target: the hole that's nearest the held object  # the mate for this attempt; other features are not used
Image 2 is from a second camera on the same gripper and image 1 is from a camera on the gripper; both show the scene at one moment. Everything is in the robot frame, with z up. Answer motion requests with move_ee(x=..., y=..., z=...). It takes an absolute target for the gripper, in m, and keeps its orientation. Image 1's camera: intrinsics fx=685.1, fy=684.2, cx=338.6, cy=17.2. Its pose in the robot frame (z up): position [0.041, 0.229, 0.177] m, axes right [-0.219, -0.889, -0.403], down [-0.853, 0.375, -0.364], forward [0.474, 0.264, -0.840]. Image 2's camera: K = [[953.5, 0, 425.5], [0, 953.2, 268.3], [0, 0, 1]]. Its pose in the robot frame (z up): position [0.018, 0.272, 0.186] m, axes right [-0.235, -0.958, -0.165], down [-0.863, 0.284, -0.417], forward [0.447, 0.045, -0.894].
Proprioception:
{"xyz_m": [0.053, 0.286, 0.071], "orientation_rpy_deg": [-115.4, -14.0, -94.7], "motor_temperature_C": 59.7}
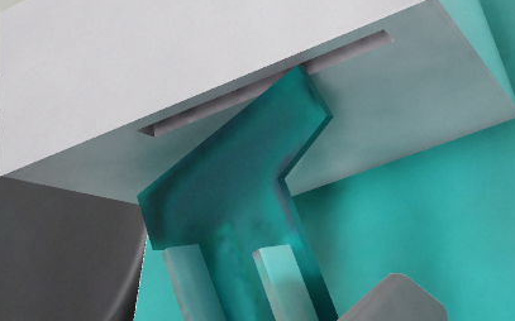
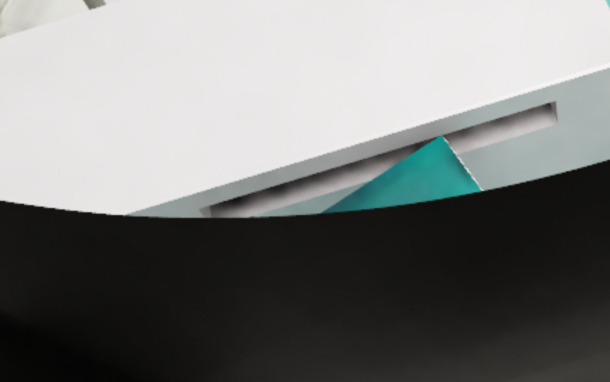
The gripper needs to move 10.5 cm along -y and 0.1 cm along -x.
move_ee(x=0.052, y=0.181, z=0.071)
